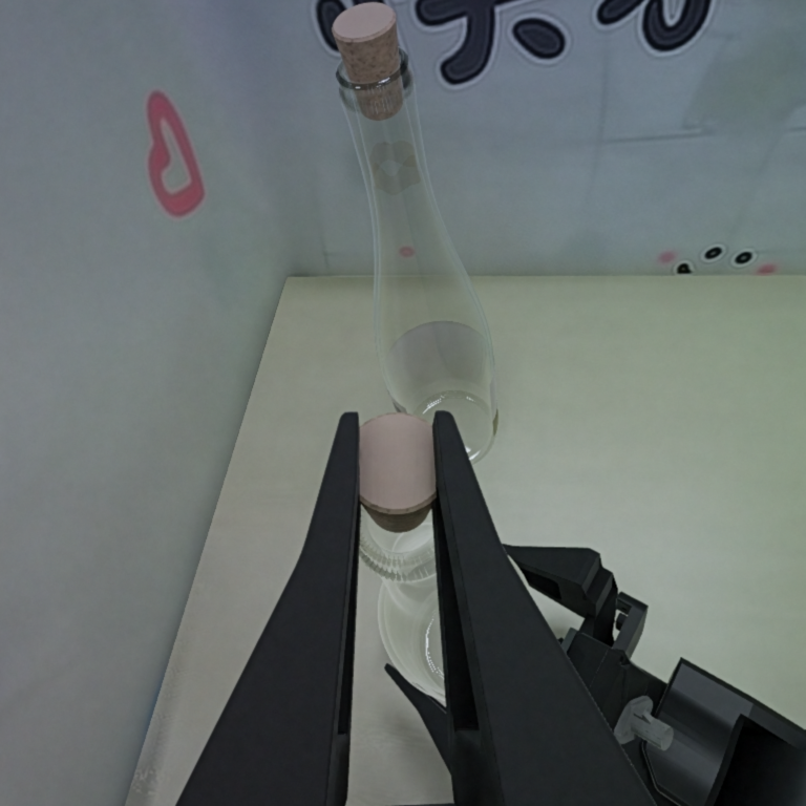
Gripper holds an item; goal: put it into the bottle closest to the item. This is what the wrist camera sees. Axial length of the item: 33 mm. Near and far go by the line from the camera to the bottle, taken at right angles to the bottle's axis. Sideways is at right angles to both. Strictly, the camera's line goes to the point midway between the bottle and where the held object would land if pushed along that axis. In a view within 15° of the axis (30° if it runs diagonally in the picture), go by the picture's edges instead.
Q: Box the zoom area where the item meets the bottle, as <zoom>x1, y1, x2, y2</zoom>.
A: <zoom>300, 410, 480, 590</zoom>
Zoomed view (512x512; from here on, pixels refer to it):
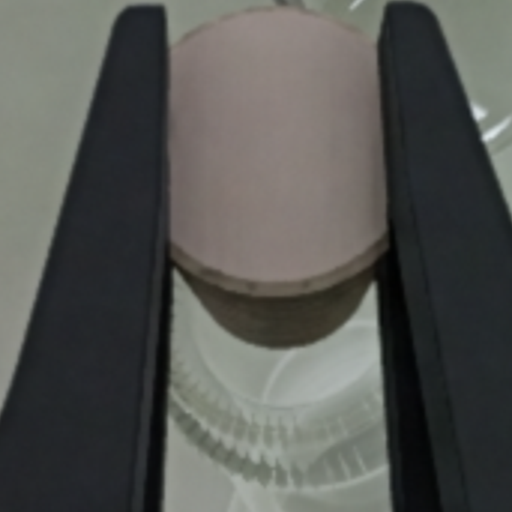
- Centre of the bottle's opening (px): [286, 288]
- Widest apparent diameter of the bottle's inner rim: 239 px
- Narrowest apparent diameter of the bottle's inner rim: 223 px
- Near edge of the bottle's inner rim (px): [341, 391]
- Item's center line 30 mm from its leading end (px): [275, 156]
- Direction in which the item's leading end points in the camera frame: [0.01, 0.42, 0.91]
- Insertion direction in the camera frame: [0.17, 0.48, 0.86]
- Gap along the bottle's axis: 2.2 mm
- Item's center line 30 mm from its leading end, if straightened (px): [213, 130]
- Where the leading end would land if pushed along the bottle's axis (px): [286, 268]
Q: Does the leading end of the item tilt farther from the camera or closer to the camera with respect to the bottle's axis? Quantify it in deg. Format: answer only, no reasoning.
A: Farther, 8.1°
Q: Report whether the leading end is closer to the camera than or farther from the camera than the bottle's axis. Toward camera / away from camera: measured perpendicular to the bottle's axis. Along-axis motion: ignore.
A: Farther
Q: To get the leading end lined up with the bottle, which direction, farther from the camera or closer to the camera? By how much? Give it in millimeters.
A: Closer, 1.7 mm
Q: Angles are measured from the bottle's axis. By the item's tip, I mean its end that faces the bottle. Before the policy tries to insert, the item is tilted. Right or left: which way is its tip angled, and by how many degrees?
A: Left, 6.2 degrees
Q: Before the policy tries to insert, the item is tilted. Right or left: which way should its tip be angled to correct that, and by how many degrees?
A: Right, 6.2 degrees
